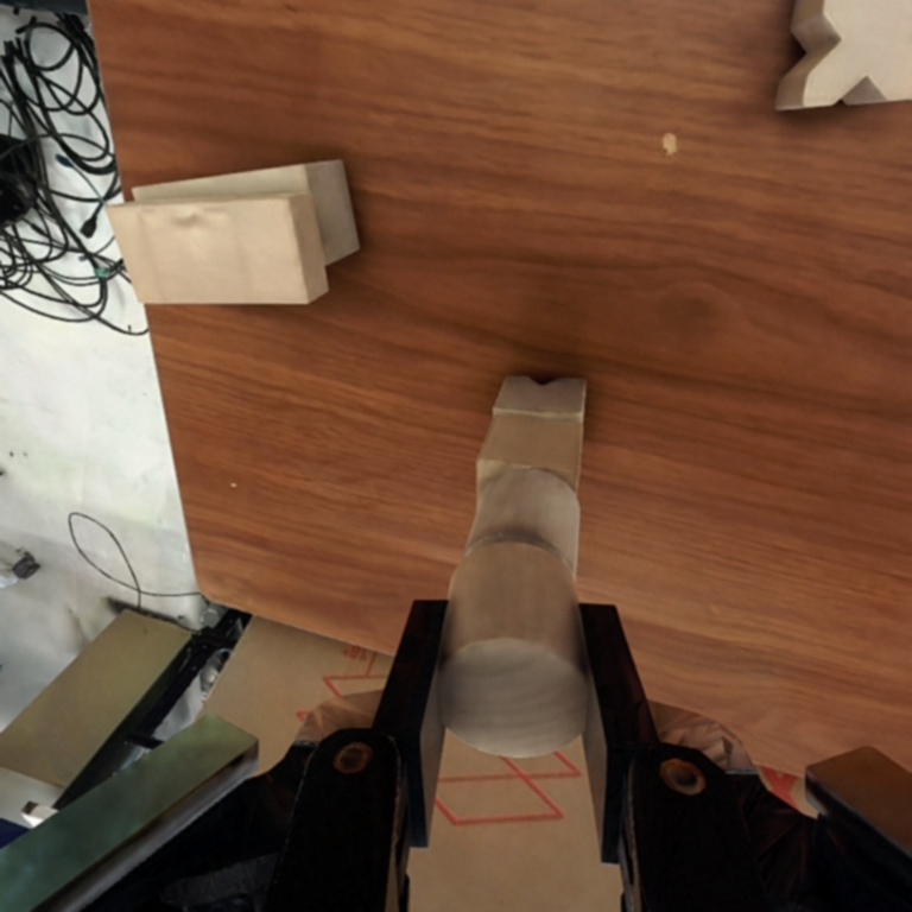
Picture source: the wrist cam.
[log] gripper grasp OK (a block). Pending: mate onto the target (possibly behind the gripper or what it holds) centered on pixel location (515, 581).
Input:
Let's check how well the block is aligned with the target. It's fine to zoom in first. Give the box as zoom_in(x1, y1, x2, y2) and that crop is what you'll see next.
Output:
zoom_in(310, 390, 670, 750)
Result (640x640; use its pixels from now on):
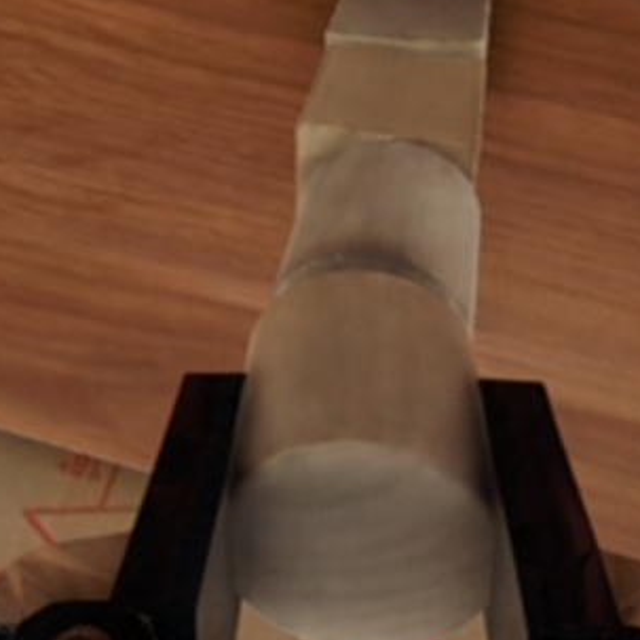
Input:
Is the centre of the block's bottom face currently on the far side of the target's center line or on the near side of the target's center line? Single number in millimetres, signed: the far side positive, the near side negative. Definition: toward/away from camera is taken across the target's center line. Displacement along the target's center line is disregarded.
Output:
-6
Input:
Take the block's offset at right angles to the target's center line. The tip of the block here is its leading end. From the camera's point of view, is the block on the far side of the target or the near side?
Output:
The near side
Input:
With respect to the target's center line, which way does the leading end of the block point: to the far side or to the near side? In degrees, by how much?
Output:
Far side, 8°
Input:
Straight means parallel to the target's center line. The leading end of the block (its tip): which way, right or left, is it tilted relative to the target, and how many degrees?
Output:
Left, 7°
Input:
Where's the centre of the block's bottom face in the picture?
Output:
[360, 363]
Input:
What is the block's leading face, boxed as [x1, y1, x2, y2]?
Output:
[248, 268, 474, 449]
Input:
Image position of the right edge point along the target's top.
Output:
[469, 363]
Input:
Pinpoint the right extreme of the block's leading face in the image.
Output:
[474, 381]
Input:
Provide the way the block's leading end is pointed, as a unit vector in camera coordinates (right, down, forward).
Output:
[0.10, -0.41, 0.91]
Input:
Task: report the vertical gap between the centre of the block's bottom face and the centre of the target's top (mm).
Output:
10 mm
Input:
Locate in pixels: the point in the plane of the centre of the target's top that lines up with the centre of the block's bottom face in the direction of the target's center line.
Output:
[371, 309]
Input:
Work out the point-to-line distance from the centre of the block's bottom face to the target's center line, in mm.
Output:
6 mm
